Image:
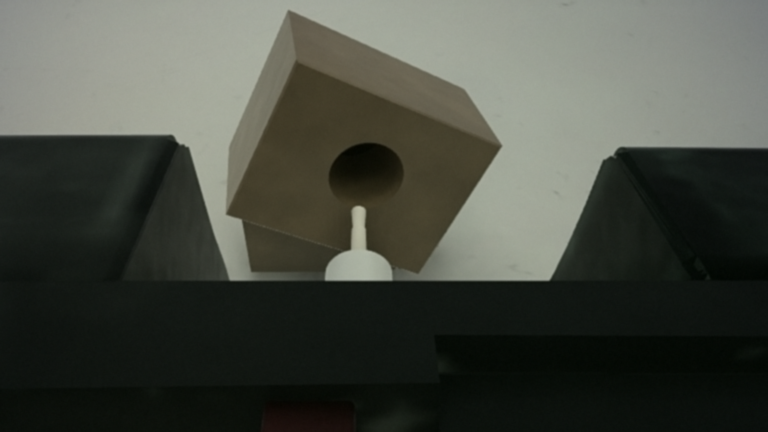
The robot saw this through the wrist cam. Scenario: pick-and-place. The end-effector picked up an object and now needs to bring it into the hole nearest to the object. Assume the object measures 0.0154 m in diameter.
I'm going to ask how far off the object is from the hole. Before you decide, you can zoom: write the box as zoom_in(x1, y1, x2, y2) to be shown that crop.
zoom_in(250, 110, 470, 330)
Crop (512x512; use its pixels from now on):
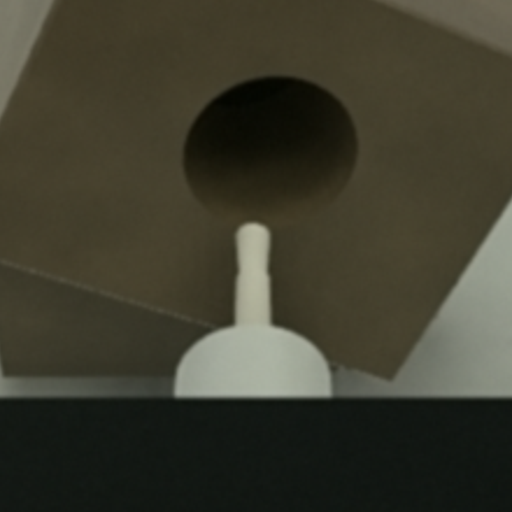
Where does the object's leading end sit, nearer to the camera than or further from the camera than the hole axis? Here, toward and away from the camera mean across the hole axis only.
further
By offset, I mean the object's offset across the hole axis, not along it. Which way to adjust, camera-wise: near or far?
Near.
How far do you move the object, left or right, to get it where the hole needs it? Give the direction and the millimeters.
4 mm right
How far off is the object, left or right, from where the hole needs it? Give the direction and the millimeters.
4 mm left
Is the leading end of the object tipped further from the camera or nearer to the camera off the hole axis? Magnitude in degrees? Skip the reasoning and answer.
nearer, 2°
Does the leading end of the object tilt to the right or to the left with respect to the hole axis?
right
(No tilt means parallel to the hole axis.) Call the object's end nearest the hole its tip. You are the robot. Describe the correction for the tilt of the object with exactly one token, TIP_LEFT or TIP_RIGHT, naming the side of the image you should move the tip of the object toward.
TIP_LEFT
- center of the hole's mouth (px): (271, 155)
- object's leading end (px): (252, 231)
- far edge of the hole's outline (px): (289, 225)
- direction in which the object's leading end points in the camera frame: [-0.03, -0.62, 0.78]
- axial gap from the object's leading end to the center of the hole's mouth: 0.002 m
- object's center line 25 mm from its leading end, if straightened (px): (287, 369)
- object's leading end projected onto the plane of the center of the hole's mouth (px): (250, 220)
